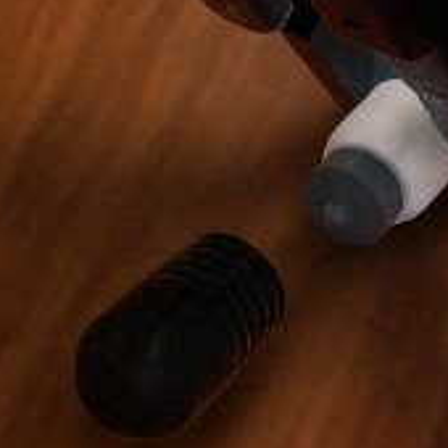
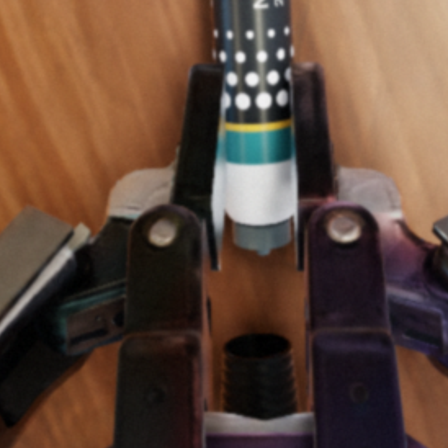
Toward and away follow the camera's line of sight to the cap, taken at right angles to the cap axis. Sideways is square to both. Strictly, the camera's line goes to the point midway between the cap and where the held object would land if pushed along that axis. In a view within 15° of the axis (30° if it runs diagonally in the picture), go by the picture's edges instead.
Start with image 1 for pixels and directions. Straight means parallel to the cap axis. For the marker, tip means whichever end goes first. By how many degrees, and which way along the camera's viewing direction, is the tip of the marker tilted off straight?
5° away from the camera
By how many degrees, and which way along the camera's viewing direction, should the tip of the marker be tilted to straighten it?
5° toward the camera
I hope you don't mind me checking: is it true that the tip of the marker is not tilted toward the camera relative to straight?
Yes
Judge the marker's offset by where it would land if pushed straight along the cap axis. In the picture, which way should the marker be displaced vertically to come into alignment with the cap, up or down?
Up
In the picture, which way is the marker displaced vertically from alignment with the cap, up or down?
Down
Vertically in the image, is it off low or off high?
Low
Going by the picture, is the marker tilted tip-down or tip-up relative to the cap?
tip-down
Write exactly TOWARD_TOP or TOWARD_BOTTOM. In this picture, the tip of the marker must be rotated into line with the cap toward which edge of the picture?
TOWARD_TOP
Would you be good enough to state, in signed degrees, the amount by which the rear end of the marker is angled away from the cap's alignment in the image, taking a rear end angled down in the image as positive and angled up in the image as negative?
-3°
